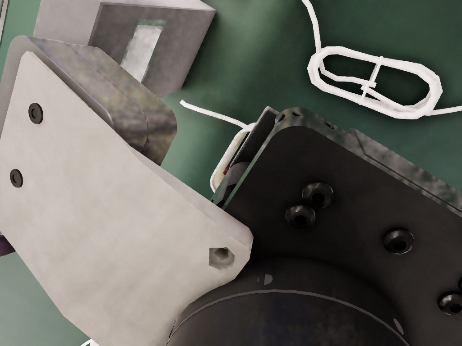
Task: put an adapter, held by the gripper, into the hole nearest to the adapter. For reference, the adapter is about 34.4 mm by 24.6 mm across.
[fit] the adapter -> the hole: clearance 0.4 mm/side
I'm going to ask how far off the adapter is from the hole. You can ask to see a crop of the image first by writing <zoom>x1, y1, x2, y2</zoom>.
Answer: <zoom>30, 0, 300, 270</zoom>
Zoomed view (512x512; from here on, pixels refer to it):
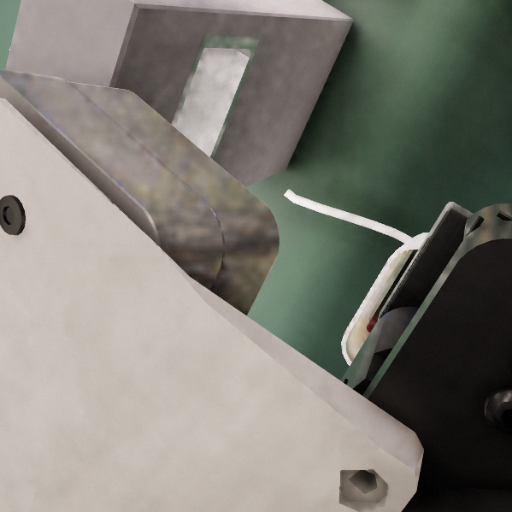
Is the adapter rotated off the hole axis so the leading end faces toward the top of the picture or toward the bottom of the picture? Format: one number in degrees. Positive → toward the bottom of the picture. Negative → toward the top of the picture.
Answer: -0.5
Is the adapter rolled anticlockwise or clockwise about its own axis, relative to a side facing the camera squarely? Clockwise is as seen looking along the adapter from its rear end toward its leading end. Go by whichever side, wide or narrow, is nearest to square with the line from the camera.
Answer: Anticlockwise
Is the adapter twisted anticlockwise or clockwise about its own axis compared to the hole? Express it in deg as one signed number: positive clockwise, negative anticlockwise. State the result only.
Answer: 6.9
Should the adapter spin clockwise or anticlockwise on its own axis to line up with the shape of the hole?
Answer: Anticlockwise
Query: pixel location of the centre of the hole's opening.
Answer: (204, 115)
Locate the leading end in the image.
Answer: (377, 284)
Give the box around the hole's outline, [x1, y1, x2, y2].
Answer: [153, 46, 254, 186]
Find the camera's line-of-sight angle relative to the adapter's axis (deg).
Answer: 86.4°
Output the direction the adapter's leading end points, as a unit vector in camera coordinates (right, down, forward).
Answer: [-0.85, -0.53, 0.02]
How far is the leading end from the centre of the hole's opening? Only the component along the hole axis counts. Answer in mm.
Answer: 57.8 mm
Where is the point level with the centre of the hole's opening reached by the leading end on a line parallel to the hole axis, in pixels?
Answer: (177, 161)
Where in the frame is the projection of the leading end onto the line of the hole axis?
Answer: (405, 238)
